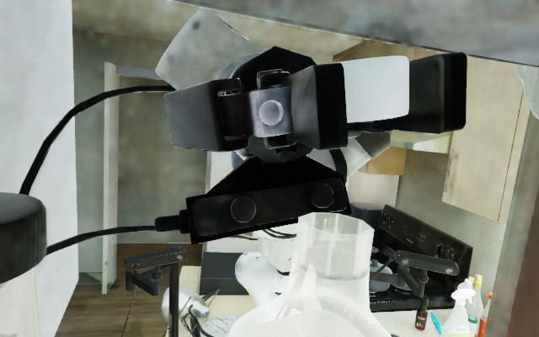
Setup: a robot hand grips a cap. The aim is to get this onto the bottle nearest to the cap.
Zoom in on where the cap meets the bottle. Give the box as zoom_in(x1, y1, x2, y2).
zoom_in(190, 57, 470, 337)
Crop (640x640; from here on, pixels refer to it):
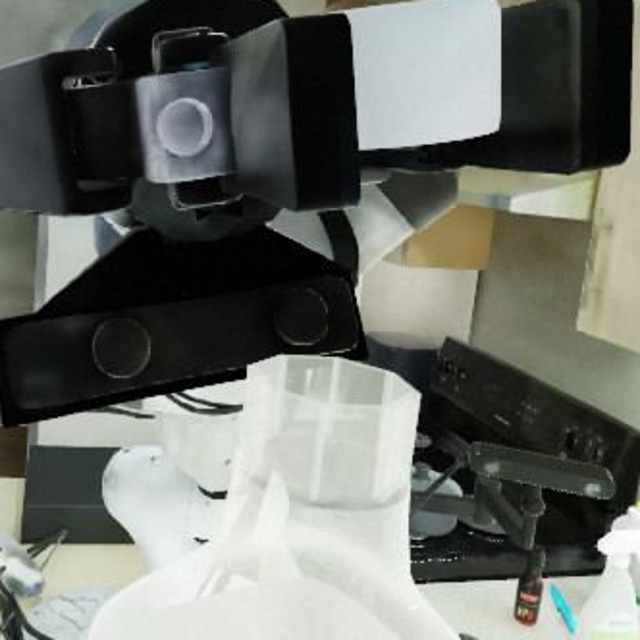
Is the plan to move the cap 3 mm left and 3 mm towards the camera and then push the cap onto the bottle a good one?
No. Swing the cap's upper end 9 deg right and 8 deg away from the camera, pivoting on its lower end. Then make that move, and push it straight on.
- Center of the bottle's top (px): [331, 379]
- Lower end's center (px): [384, 135]
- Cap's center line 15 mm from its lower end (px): [380, 26]
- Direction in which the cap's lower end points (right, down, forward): [0.11, 0.96, 0.24]
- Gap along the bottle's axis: 36 mm
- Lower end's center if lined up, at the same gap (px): [360, 132]
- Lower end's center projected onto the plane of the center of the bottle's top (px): [355, 375]
